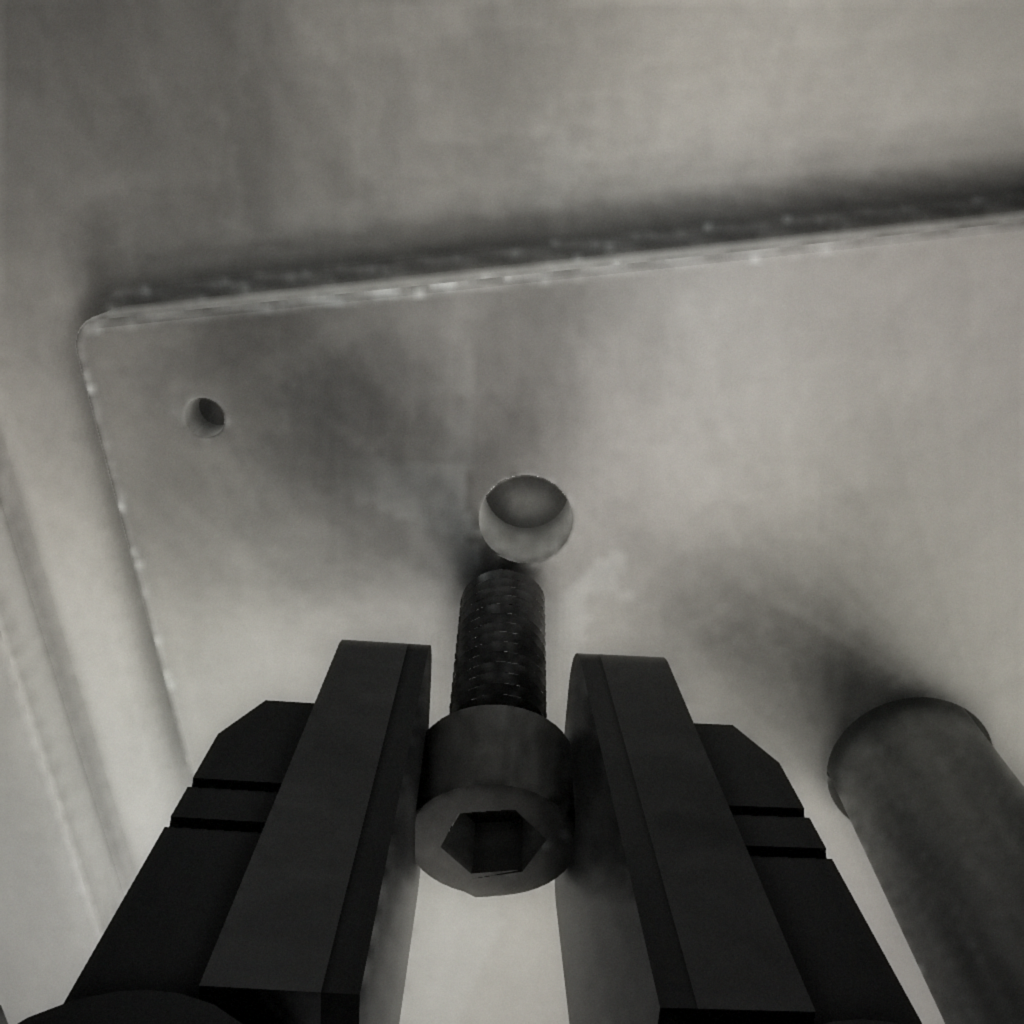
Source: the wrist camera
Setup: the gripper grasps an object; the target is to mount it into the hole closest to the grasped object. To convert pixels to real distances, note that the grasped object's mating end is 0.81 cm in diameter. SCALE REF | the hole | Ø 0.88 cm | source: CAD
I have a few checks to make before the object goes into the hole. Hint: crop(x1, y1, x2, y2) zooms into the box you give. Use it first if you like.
crop(250, 240, 850, 840)
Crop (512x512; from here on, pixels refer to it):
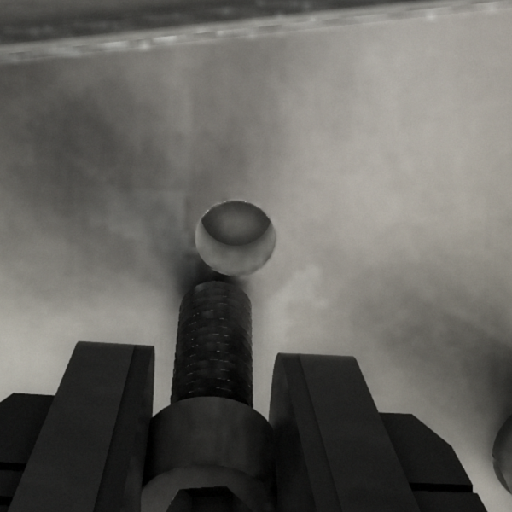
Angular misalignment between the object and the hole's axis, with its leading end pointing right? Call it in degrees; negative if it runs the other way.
-1
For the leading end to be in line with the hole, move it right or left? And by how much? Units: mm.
right, 1.8 mm
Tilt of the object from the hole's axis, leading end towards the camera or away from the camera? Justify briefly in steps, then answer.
If it were straight, the object would be seen about 26° from end-on
It's seen about 38° from end-on
Its back end leans 38 - 26 = 12° away from the camera, so its leading end points towards the camera
So: towards
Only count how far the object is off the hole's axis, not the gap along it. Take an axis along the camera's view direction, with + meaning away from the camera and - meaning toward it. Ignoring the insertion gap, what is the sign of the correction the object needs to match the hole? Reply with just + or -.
-
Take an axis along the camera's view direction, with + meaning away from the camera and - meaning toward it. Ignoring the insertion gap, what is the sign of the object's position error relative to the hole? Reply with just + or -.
+
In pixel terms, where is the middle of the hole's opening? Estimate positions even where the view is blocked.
[235, 238]
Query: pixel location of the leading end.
[215, 308]
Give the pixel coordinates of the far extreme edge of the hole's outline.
[233, 275]
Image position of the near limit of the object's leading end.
[217, 279]
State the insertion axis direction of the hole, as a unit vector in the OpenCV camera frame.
[0.02, -0.35, 0.94]
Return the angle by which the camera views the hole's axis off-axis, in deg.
21°
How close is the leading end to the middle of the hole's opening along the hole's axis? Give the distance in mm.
2.2 mm
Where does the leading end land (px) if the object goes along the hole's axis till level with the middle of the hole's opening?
[216, 300]
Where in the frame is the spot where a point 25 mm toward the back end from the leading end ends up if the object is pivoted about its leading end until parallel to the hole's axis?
[206, 437]
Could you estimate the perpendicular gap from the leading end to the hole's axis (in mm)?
8.0 mm
